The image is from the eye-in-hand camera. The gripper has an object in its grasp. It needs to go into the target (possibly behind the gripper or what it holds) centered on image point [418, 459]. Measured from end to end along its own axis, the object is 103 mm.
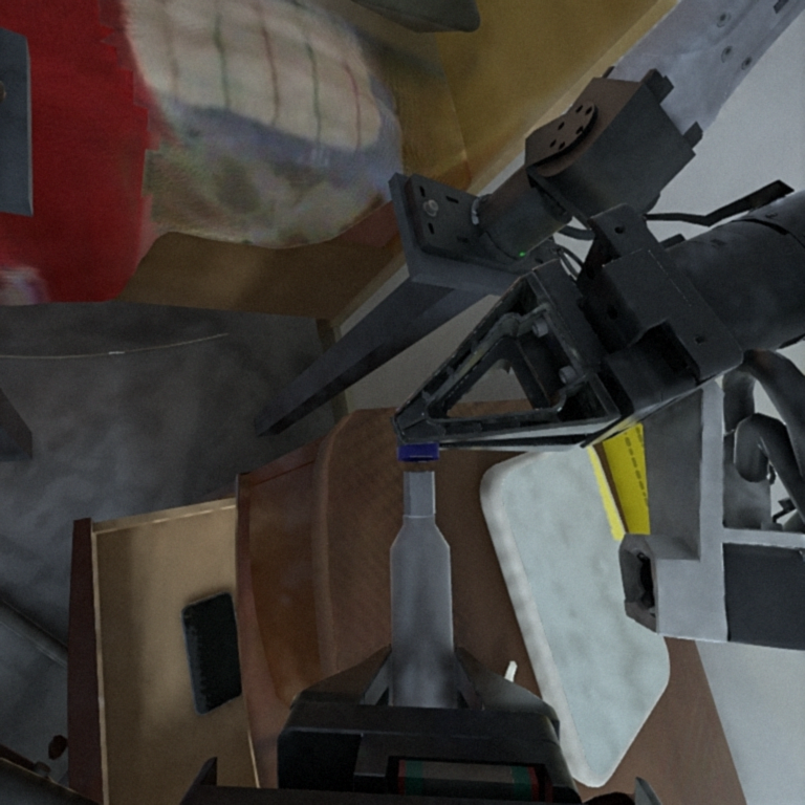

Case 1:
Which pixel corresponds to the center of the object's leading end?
(418, 471)
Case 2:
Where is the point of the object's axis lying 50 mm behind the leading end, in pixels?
(421, 589)
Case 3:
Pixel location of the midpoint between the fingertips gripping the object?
(422, 661)
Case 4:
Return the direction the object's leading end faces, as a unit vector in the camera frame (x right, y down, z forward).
[-0.02, -0.99, 0.12]
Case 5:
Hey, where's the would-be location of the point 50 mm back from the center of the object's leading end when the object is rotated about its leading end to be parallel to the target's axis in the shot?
(422, 594)
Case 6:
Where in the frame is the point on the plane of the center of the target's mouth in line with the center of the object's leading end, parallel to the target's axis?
(418, 462)
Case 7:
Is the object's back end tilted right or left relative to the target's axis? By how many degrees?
0°
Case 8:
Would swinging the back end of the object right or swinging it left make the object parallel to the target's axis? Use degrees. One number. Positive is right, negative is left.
0
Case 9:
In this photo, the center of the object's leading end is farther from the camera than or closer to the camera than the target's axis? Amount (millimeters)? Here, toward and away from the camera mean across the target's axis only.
Can't tell exactly from this view: probably between 8 mm farther and 22 mm farther. A closer look or another angle would help.
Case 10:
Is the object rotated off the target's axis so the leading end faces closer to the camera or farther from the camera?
Closer
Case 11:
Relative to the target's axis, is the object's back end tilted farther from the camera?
Yes
